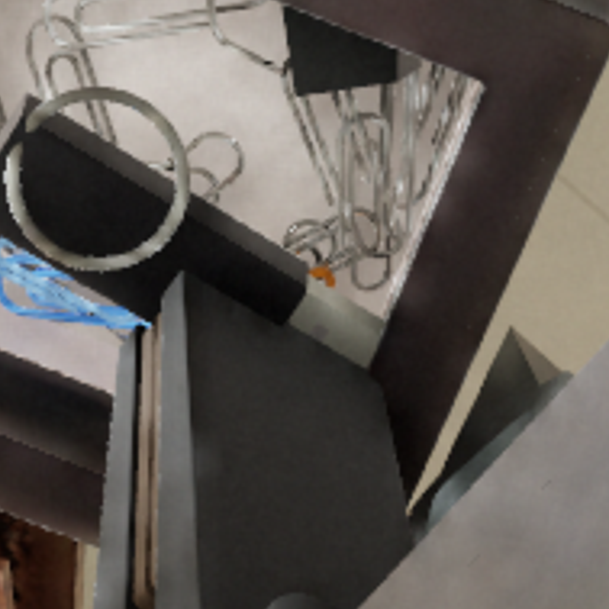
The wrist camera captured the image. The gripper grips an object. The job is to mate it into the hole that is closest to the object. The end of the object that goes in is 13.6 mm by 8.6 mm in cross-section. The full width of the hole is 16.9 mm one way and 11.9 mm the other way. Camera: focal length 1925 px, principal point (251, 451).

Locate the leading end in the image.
(357, 368)
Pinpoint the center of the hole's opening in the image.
(479, 471)
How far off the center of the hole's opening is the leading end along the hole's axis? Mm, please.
17.4 mm
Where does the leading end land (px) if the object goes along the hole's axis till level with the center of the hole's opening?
(469, 467)
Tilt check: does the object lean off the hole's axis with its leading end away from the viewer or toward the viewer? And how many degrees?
Away, 8 degrees
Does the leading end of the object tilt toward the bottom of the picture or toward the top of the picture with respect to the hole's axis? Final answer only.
Up
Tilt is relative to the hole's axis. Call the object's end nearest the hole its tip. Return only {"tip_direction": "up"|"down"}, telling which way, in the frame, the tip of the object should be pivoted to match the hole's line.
{"tip_direction": "down"}
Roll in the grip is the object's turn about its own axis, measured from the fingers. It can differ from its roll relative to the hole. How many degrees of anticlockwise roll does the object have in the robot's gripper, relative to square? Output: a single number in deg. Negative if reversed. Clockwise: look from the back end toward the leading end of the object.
-1
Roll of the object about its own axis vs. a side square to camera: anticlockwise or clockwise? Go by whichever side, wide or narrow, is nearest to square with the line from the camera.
Clockwise
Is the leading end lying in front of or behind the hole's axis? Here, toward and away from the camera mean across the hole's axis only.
Behind
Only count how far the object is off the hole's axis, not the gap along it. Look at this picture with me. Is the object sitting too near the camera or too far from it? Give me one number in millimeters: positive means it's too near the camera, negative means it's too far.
-4.4 mm
